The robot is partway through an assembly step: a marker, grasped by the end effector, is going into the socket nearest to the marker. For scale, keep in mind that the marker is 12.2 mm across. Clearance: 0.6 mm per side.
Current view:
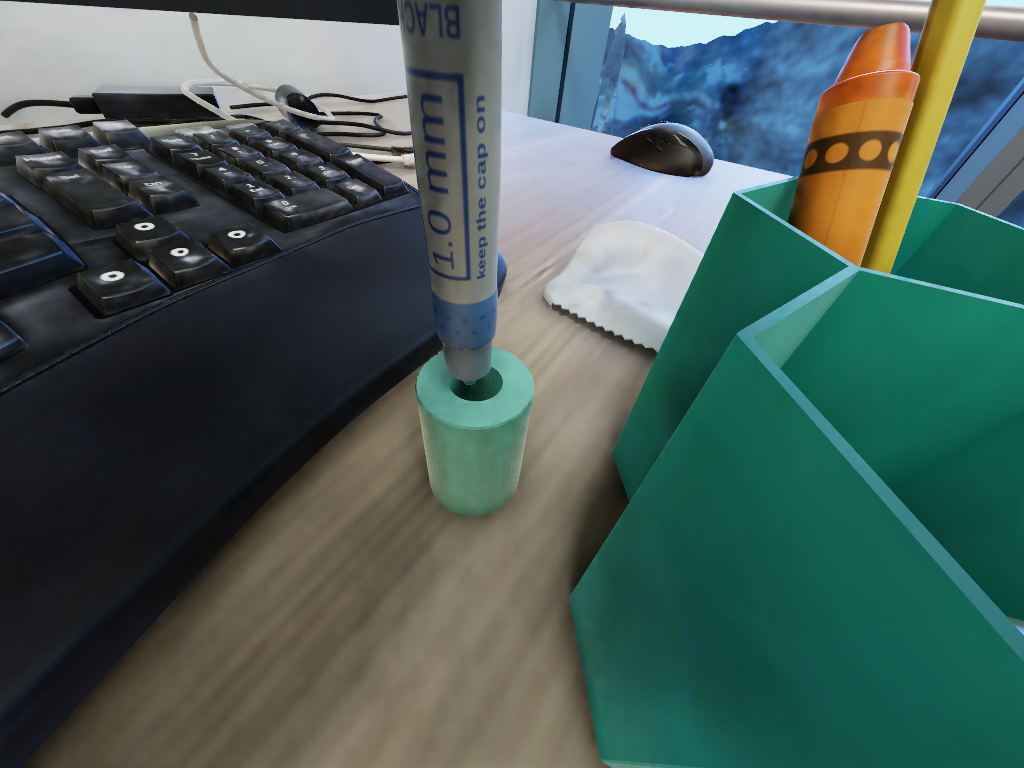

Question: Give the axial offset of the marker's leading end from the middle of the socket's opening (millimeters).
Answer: 2.0 mm

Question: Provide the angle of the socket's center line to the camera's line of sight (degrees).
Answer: 45°

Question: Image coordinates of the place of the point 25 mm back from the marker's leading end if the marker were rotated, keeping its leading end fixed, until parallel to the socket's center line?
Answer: (468, 289)

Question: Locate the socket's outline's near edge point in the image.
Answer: (475, 401)

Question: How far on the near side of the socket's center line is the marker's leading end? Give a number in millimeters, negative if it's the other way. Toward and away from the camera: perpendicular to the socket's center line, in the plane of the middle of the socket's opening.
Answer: 2.7

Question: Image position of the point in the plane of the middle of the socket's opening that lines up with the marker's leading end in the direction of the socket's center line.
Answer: (469, 389)

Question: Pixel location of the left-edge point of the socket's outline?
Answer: (448, 381)

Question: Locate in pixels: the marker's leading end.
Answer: (469, 383)

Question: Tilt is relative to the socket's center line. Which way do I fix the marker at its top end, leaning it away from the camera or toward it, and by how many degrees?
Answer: Away from the camera, 3°

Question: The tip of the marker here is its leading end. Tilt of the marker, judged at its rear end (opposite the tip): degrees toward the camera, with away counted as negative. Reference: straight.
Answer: 3°

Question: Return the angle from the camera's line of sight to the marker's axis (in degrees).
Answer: 42°

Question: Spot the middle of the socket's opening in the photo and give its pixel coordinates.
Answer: (475, 381)

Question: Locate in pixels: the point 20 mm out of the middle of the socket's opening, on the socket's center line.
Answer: (476, 313)

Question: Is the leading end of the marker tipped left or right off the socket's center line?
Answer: Right
